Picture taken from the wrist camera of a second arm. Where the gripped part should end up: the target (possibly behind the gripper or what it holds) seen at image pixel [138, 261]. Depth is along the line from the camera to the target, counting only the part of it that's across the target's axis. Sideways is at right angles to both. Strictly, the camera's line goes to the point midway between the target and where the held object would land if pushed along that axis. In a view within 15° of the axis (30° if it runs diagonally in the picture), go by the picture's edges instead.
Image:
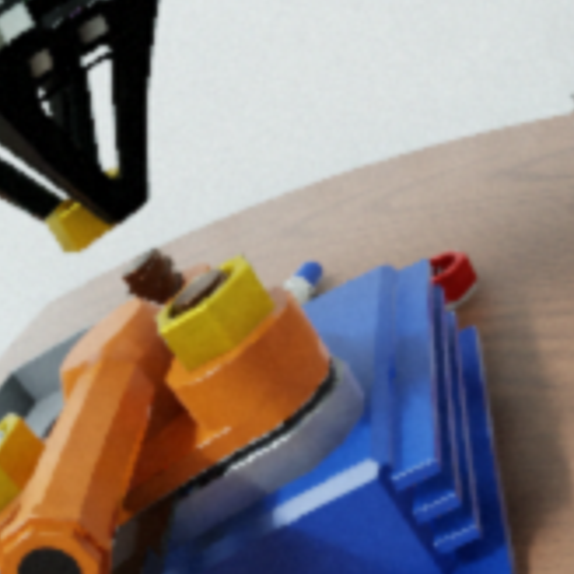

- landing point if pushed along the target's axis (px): x=132, y=267
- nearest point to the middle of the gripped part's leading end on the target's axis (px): x=111, y=219
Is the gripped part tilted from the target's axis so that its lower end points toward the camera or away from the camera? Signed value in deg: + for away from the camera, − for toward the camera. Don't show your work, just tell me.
4
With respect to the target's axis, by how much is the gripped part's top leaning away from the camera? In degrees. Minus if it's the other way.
-4
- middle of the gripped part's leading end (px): x=104, y=225
